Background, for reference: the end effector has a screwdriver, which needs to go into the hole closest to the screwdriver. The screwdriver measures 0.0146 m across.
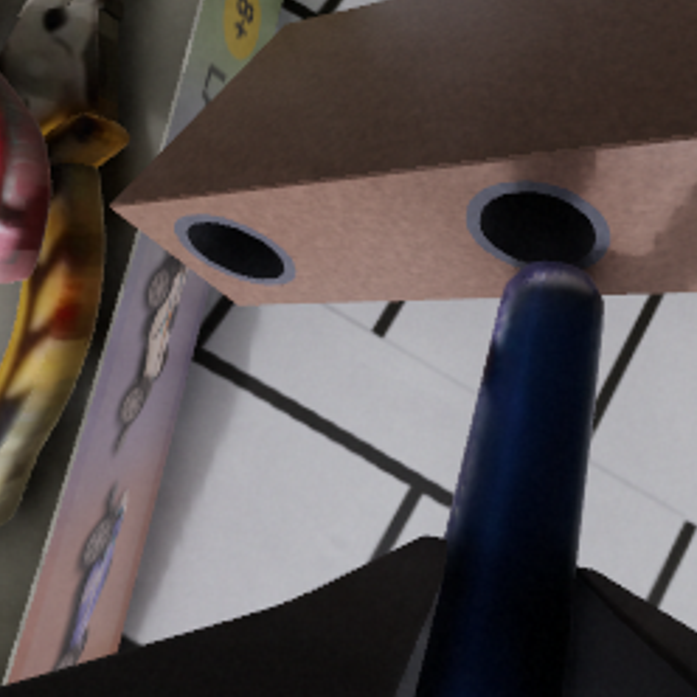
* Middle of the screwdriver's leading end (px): (558, 273)
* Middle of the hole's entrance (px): (537, 231)
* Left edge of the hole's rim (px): (479, 219)
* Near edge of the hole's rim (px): (543, 193)
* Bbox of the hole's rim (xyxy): [480, 192, 595, 265]
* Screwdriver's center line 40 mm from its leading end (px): (495, 634)
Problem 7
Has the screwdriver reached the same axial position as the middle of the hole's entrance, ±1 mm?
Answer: Yes
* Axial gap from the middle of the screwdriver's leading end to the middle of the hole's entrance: 1.0 mm
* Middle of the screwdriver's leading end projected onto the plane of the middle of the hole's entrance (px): (559, 267)
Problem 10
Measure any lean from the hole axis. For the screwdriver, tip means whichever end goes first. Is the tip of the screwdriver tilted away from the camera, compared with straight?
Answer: No
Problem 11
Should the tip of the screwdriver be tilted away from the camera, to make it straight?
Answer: Yes
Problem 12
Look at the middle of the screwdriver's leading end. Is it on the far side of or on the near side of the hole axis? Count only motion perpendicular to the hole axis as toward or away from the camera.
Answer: Far side
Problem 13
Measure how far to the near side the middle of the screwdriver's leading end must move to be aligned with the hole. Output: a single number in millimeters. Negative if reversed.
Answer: 7.4
